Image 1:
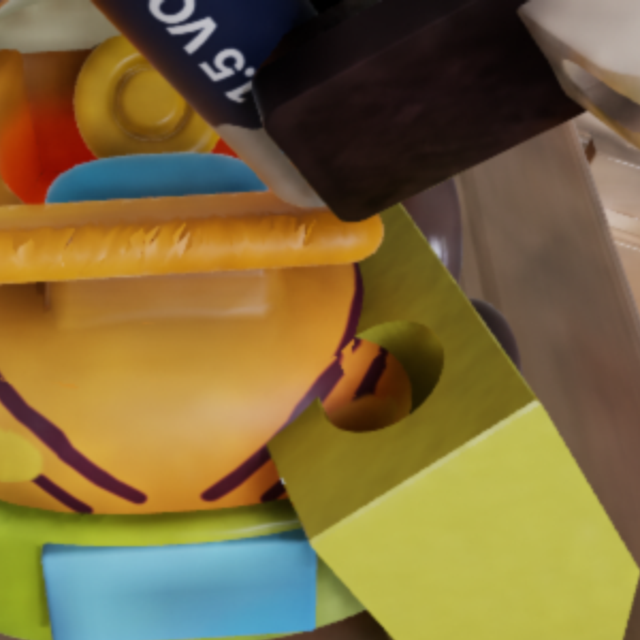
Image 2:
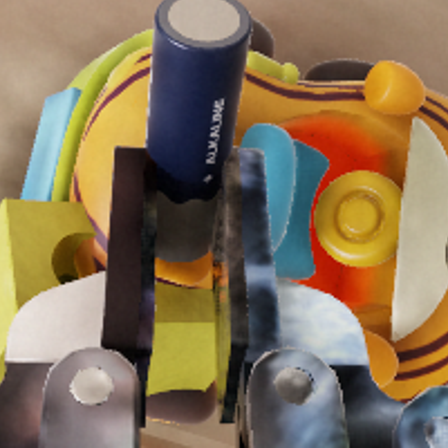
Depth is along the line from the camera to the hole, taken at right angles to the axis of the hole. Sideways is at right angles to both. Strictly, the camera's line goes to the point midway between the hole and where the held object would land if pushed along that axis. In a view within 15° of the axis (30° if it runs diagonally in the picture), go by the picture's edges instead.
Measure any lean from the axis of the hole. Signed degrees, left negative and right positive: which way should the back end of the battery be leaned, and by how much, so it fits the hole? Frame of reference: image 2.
+16°
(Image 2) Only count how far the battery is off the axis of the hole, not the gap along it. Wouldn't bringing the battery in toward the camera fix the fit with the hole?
No
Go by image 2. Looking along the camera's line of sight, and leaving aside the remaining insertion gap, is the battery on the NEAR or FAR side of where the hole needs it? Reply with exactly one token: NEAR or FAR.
NEAR
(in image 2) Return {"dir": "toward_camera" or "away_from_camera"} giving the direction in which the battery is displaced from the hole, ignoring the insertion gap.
{"dir": "toward_camera"}
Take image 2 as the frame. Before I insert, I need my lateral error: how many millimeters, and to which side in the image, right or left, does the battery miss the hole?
11 mm, right
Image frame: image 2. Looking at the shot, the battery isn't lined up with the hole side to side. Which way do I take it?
Left
